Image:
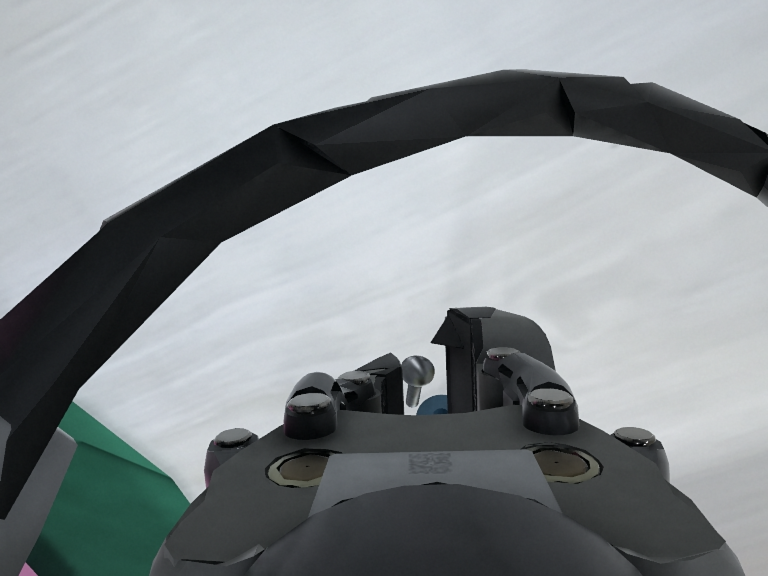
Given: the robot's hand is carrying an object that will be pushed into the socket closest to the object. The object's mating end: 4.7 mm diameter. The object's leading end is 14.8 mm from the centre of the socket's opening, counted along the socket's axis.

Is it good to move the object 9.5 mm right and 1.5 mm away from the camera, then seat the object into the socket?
Not yet. Tilt the object's rear end 12 degrees left and 4 degrees away from the camera, pivoting on its leading end. Then make that move, and slide it straight in.

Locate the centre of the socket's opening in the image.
(440, 415)

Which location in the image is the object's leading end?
(412, 402)

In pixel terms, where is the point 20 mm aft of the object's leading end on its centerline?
(417, 371)

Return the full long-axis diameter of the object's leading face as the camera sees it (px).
13 px

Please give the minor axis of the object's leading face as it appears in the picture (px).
11 px

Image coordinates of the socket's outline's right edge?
(449, 413)

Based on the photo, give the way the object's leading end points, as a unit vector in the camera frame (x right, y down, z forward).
[-0.05, 0.68, 0.74]

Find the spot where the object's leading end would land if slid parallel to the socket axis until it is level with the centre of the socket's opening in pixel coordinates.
(417, 424)

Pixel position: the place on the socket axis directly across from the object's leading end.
(436, 393)
